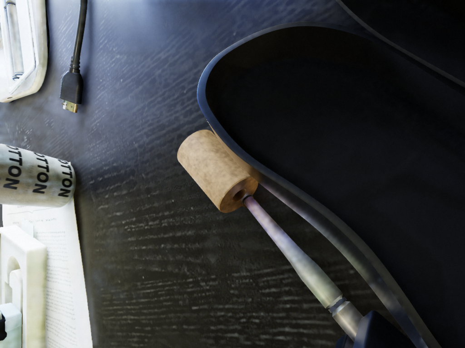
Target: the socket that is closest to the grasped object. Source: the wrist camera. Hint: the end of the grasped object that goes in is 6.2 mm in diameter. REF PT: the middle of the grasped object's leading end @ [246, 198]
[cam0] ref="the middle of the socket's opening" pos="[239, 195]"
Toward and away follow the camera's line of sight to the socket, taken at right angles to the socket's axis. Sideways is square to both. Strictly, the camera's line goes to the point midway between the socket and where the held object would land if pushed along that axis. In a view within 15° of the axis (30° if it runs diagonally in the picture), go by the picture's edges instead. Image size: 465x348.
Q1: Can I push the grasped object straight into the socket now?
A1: No. Move the grasped object 2 mm left and 8 mm to the near side. Then slide it straight in.
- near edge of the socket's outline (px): [236, 192]
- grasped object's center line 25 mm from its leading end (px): [280, 237]
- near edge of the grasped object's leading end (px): [245, 196]
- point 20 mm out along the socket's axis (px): [267, 226]
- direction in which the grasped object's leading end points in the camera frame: [-0.58, -0.68, 0.45]
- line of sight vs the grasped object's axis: 68 degrees
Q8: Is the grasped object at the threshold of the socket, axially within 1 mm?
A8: yes
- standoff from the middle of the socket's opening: 0 mm
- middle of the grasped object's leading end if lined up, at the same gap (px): [239, 196]
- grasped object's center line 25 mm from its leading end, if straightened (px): [281, 236]
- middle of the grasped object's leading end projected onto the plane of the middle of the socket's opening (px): [246, 198]
